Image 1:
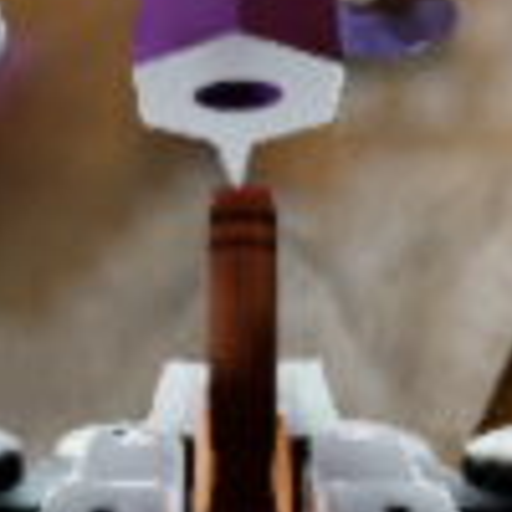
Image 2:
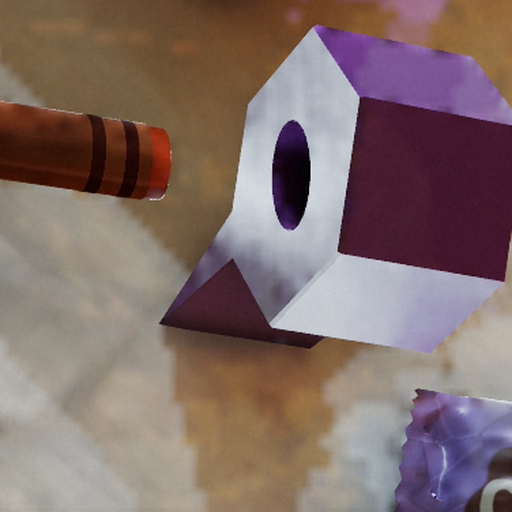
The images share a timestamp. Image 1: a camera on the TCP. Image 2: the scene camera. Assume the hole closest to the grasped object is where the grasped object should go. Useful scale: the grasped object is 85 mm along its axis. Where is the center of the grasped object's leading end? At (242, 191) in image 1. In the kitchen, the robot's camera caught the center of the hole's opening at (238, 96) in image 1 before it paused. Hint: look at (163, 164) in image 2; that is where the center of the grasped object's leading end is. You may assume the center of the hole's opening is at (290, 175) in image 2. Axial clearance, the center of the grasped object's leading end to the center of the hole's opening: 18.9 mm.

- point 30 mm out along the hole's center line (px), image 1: (241, 242)
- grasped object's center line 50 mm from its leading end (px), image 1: (242, 465)
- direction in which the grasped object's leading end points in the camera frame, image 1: [0.00, -0.89, 0.46]
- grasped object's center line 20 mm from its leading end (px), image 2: (29, 144)
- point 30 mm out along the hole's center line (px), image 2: (99, 140)
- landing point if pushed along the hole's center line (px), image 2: (282, 186)
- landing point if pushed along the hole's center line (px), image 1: (239, 103)

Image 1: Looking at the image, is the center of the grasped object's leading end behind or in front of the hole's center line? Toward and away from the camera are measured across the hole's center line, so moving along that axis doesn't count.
behind

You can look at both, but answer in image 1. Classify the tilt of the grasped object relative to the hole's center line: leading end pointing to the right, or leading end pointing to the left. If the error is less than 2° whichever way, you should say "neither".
neither

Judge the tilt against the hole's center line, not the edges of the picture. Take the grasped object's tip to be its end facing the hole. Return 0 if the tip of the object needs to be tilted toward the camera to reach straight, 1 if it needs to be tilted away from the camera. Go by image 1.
1

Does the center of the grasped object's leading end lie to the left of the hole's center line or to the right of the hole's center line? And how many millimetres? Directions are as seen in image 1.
right, 0.3 mm

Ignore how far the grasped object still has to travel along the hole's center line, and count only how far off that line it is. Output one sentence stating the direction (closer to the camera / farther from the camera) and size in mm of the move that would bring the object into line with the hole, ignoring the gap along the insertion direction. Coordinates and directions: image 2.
Move it 2.1 mm closer to the camera.

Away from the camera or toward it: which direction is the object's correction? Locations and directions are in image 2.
Toward the camera.
